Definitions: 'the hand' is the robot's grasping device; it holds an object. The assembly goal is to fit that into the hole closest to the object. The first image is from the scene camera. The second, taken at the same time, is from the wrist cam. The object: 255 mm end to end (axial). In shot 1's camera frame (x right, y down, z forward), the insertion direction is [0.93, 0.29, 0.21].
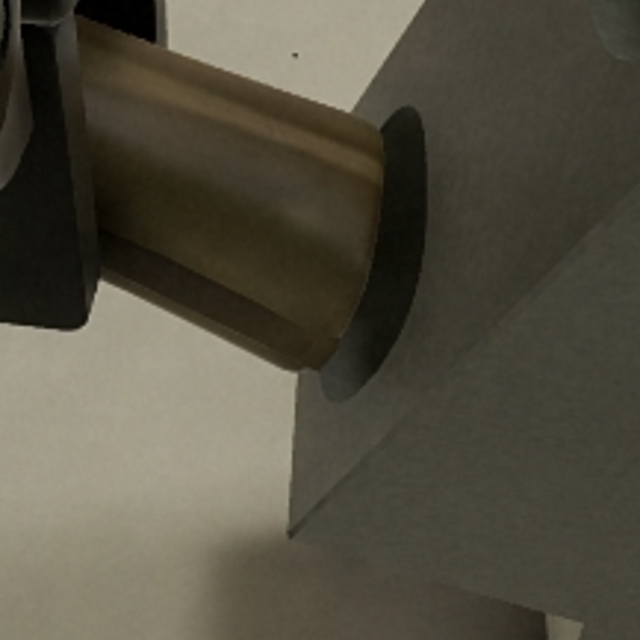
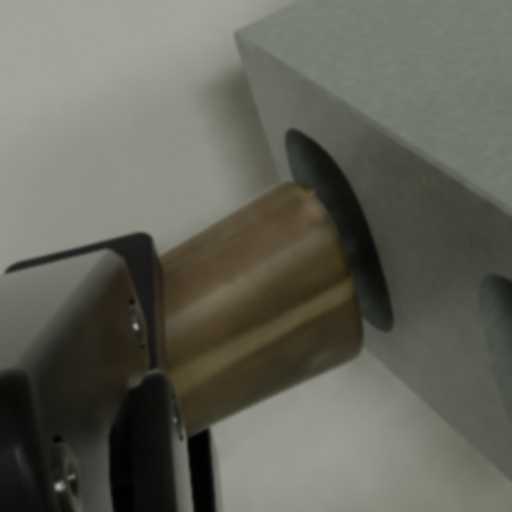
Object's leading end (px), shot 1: x=344, y=250
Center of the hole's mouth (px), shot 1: x=369, y=252
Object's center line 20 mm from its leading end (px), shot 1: x=185, y=184
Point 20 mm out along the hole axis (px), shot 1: x=213, y=198
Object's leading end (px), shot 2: x=329, y=267
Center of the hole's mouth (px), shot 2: x=338, y=232
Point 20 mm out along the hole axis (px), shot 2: x=232, y=293
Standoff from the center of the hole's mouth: 4.3 mm
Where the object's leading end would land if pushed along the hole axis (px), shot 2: x=350, y=254
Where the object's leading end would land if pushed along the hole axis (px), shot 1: x=378, y=262
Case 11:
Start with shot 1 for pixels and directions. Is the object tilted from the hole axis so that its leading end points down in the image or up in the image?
Down
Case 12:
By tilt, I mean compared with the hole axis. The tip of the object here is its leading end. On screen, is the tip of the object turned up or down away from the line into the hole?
down
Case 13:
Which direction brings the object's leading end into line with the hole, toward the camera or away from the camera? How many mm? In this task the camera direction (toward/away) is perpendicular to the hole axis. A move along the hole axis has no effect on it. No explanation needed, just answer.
Away, 4.0 mm
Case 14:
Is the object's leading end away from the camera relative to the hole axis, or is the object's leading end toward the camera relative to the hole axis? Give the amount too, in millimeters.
Toward, 4.0 mm
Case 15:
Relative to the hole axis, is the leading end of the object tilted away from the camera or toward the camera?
Toward
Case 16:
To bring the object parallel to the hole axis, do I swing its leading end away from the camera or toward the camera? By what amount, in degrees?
Away, 2°
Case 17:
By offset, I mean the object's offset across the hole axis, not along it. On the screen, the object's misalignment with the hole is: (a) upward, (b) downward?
(b) downward
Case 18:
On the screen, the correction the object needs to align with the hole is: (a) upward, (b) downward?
(a) upward
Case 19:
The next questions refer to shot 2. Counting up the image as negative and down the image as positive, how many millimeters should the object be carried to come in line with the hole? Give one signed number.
-4.1 mm
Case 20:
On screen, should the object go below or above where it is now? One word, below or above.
above
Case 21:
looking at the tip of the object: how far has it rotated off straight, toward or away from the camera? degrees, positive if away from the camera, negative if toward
+3°
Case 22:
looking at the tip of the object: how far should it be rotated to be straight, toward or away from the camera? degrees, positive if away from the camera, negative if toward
-3°
